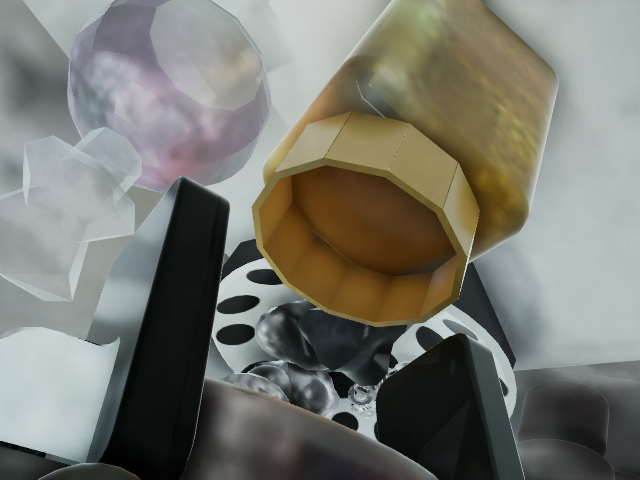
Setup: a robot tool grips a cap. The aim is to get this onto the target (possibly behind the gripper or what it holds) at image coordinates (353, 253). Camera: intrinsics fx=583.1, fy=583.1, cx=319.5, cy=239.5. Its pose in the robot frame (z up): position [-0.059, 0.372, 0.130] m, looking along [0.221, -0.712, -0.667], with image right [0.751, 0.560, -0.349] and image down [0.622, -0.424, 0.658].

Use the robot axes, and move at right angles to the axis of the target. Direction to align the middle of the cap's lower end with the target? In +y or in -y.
-y
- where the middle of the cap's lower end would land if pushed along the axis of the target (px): [366, 259]

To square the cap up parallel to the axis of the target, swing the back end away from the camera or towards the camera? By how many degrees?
towards, 16°

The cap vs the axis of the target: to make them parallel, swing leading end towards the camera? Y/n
no
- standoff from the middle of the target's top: 34.2 mm

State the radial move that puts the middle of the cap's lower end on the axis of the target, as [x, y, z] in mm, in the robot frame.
[-2.4, -1.0, 0.0]

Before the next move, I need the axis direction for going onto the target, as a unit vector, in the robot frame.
[0.00, 0.00, -1.00]
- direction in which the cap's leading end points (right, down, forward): [0.32, -0.84, 0.44]

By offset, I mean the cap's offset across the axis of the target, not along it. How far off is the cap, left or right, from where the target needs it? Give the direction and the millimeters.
2.6 mm right
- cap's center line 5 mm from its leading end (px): [278, 470]
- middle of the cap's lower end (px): [291, 432]
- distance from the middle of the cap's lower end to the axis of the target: 2.6 mm
